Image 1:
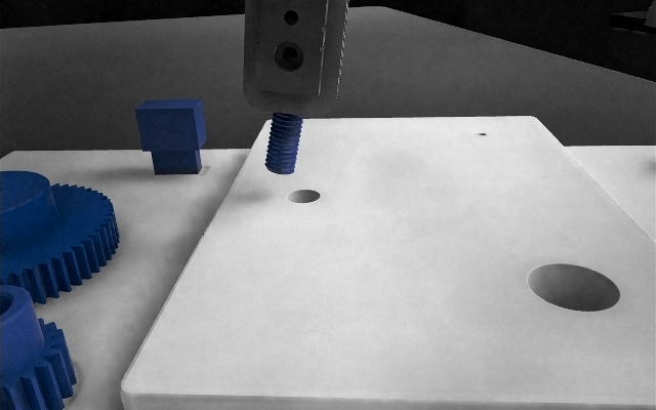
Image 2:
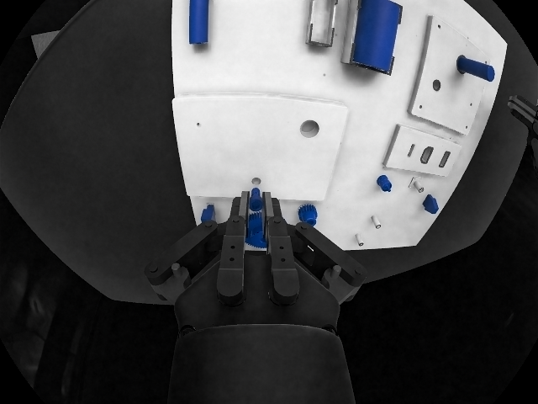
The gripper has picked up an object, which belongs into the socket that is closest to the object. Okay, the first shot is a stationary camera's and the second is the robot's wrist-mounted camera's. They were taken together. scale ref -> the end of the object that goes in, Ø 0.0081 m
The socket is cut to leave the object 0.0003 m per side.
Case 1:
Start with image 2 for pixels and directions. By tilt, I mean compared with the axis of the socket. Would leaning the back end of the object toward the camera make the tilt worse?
Yes
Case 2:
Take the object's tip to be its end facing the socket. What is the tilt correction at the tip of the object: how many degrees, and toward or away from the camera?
13° toward the camera
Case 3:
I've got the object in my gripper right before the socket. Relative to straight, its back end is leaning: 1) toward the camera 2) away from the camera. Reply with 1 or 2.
1
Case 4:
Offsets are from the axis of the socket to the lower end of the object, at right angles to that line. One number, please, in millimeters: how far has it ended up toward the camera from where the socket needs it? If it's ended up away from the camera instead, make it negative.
-6.1 mm
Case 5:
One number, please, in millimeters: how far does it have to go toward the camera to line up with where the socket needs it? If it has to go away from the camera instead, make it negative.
+6.1 mm
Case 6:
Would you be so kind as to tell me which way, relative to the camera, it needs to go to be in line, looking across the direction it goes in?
Toward the camera
